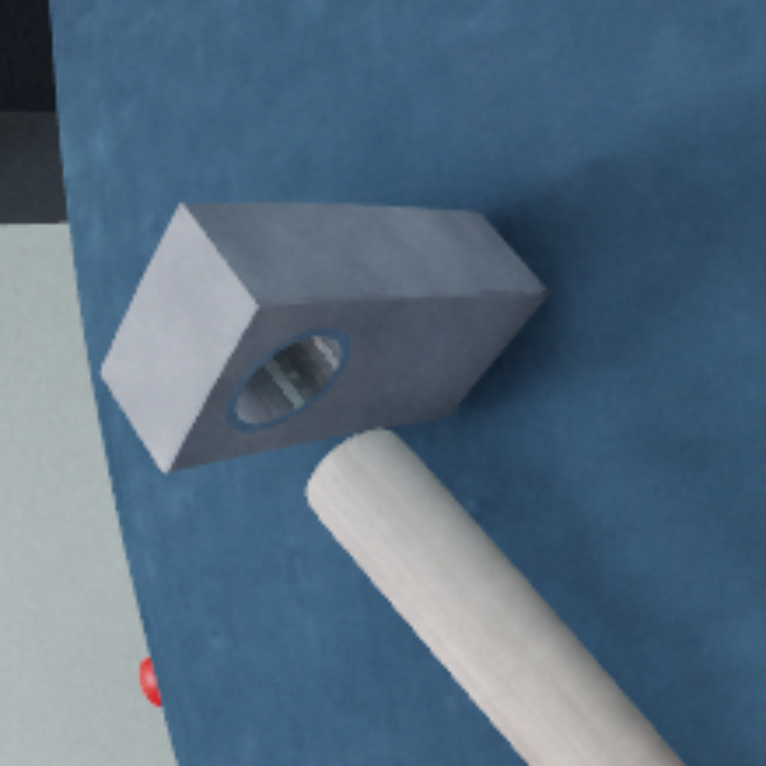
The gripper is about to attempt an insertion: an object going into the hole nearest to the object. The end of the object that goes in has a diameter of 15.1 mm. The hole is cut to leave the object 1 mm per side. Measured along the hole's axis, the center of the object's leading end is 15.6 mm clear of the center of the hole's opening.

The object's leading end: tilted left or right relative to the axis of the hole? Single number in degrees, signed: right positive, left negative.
-3
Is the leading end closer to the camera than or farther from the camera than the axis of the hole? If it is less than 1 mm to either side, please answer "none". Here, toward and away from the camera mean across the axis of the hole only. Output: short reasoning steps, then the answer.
Leading end at (344, 459), hole at (289, 381)
Gap along the axis ≈ 15.6 mm
Pushed straight in, it lands at (283, 376)
Its miss has a component of 7.0 px closer to the camera
Scale that way ≈ 3.42 px/mm
Offset = 7.0 / 3.42 = 2.0 mm
Answer: Closer
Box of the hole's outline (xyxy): [236, 336, 341, 423]
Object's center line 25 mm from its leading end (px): (461, 603)
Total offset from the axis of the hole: 2.1 mm
